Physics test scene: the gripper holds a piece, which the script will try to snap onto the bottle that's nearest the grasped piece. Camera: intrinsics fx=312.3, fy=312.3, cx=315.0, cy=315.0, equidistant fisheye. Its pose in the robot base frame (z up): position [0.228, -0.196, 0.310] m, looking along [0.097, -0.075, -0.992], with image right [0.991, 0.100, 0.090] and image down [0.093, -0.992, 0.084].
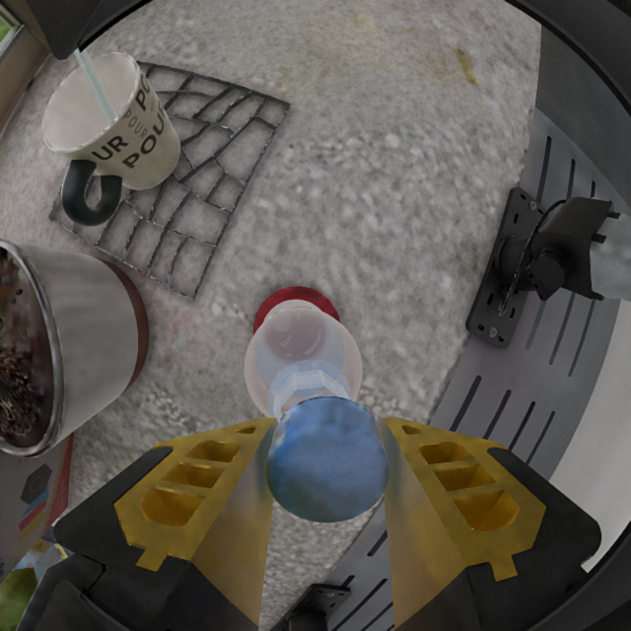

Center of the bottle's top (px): [313, 420]
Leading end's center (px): [327, 445]
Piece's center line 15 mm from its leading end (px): [327, 471]
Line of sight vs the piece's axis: 27.9°
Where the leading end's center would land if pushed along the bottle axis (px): [323, 430]

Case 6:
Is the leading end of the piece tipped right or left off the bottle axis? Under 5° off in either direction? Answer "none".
Right

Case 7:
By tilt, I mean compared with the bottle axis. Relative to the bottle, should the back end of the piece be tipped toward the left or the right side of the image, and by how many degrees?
Toward the right side, 7.2 degrees

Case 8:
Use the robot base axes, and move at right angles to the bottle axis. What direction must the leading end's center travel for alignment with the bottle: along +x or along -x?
-x

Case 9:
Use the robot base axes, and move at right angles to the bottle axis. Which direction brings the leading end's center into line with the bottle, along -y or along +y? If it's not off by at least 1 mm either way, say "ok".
+y

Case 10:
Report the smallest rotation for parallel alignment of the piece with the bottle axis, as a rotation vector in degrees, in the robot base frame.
[0, 8, 0]

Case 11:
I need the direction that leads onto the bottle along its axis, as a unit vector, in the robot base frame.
[0.00, 0.00, -1.00]

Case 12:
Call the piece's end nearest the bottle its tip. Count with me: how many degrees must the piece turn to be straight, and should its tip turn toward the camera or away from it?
2.3 degrees, toward the camera.

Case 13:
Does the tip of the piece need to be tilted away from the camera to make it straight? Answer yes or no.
no

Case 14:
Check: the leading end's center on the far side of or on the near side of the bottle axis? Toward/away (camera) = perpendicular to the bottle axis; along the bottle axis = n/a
Far side

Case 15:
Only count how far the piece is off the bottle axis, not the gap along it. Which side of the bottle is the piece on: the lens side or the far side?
the far side

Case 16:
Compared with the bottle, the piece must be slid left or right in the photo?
Left

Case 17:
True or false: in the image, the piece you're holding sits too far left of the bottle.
False
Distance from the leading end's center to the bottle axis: 0.005 m
